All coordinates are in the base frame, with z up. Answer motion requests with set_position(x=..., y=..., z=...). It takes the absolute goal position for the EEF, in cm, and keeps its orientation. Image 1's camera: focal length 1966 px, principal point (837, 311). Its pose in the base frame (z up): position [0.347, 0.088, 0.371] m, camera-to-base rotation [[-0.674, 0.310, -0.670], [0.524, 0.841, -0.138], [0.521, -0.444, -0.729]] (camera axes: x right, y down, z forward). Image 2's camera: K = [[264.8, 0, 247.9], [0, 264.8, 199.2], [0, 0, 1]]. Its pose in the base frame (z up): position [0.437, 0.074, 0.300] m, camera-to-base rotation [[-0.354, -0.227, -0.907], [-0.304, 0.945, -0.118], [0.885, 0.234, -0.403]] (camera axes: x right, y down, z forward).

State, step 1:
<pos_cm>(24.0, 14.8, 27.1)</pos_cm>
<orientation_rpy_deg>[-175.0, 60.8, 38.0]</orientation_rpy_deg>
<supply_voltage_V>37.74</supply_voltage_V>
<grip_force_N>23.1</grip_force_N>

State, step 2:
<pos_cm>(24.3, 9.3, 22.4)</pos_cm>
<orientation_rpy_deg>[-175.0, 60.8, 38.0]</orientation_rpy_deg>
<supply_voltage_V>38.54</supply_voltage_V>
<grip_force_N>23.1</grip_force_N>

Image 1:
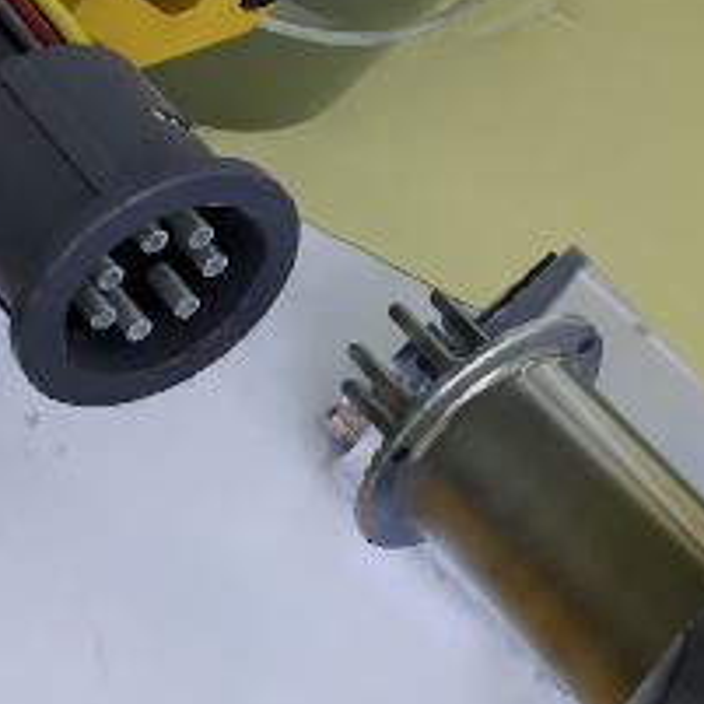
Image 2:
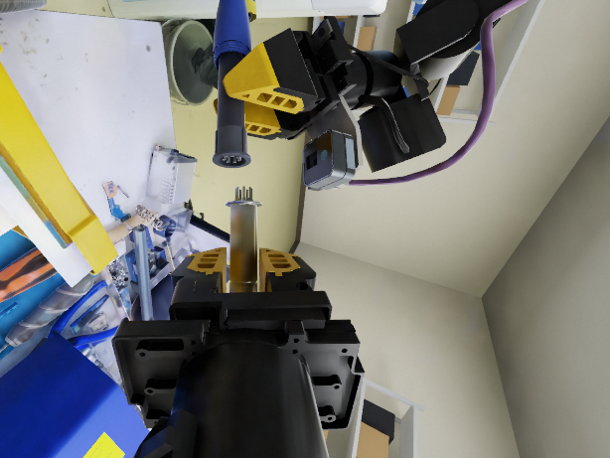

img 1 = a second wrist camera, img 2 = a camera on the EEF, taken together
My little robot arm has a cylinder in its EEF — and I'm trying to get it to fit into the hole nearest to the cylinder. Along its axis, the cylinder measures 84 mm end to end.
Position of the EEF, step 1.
(24.0, 14.8, 27.1)
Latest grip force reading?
23.1 N
